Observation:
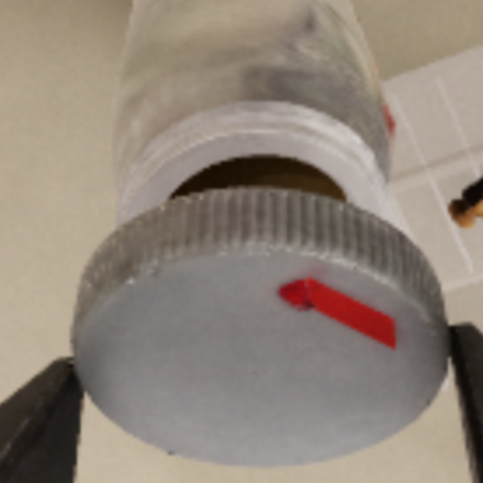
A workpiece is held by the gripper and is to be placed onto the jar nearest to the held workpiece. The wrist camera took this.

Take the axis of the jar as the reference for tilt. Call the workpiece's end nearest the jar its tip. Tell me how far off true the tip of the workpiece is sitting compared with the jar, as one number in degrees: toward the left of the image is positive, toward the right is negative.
-2.8°

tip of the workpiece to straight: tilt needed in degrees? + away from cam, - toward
+5.3°

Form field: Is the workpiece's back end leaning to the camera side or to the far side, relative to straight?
The back end leans 5.3° to the far side.

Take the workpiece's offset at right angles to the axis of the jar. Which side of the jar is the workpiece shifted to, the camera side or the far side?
The camera side, 5.5 mm.

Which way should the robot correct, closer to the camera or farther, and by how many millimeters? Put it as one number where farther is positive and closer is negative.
+5.5 mm
